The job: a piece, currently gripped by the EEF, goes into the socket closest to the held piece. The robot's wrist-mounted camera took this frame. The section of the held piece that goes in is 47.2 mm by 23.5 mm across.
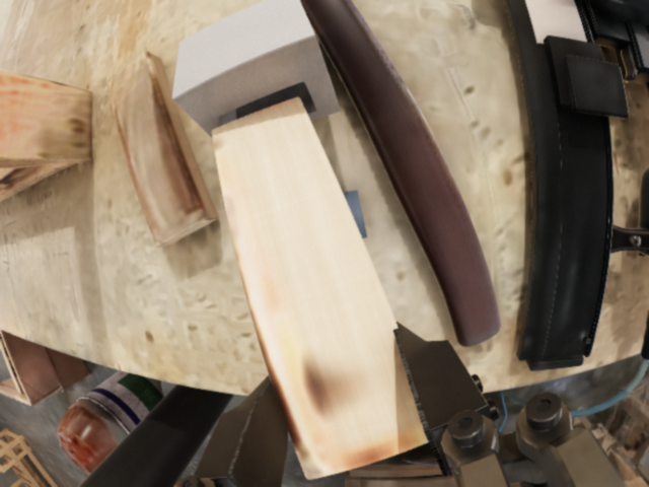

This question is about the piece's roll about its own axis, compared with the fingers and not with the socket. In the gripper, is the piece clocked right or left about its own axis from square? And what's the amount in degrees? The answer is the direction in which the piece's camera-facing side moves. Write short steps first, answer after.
Across its leading end, its midline runs from [219, 143] to [303, 111]
Square in the fingers, that would run from [222, 147] to [301, 106]
So it's rolled about 9° right
Answer: right, 9 deg
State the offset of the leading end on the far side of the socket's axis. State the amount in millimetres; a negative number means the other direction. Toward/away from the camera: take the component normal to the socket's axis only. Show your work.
Leading end at [260, 126], socket at [268, 112]
Gap along the axis ≈ 6.6 mm
Pushed straight in, it lands at [259, 117]
Its miss has a component of 3.0 px away from the camera
Scale that way ≈ 1.26 px/mm
Offset = 3.0 / 1.26 = 2.4 mm
Answer: 2.4
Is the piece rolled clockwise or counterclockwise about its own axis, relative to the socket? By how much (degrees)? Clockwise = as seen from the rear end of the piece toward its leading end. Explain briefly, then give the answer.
Across its leading end, its midline runs from [219, 143] to [303, 111]
Matched to the socket, that would run from [222, 146] to [301, 106]
So it's rolled about 8° clockwise
Answer: clockwise, 8 deg
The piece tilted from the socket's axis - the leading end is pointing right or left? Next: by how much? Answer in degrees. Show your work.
Leading end at [260, 126]
50 mm back along its center line: [284, 204]
If it were straight, that would be at [275, 210]
The difference has a component of 10.8 px right
At about 2.28 px/mm, that's 10.8 / 2.28 = 4.7 mm
Its rear end leans asin(4.7 / 50) = 5° that way, so its leading end points left
Answer: left, 5 deg
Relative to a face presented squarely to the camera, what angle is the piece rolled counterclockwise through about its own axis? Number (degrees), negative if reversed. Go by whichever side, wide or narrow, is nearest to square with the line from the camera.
5
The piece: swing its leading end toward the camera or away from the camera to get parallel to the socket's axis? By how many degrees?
toward, 4 deg
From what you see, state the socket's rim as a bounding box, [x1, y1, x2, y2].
[217, 81, 317, 141]
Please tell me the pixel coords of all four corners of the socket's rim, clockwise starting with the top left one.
[217, 117], [304, 81], [317, 110], [238, 141]
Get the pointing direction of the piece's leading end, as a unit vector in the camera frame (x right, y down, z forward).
[-0.32, -0.88, 0.36]
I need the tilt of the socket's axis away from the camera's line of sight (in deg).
46 deg
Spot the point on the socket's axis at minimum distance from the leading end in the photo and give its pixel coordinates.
[269, 121]
